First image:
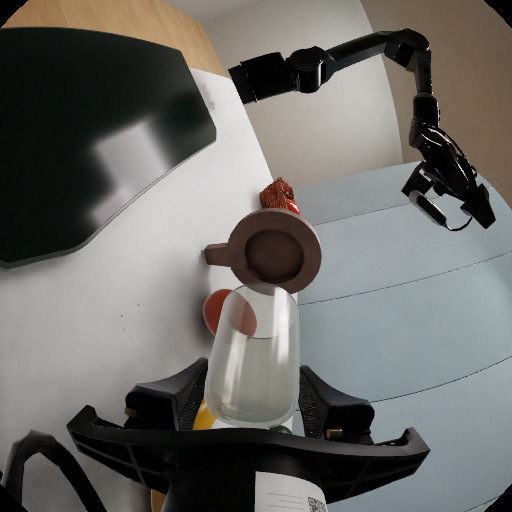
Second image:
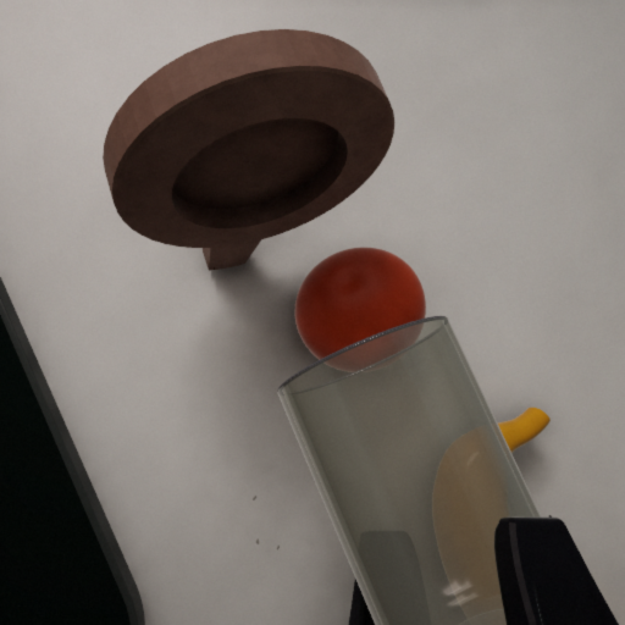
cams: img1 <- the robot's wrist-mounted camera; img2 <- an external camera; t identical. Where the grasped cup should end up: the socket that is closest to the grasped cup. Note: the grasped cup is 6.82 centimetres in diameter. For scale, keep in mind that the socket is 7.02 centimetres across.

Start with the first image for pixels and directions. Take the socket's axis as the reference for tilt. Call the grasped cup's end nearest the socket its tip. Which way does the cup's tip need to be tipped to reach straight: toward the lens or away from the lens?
Toward the lens, by 2°.
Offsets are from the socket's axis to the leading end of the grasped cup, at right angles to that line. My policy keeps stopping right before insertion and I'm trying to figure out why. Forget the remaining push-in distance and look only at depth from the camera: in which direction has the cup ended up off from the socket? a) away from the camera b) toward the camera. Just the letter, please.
a
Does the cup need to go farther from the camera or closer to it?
Closer to the camera, by 15.1 mm.
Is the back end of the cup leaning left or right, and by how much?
Right, 6°
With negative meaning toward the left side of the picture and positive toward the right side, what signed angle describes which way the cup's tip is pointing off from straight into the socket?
-6°
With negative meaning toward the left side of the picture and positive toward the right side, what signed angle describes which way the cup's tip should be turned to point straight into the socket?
+6°
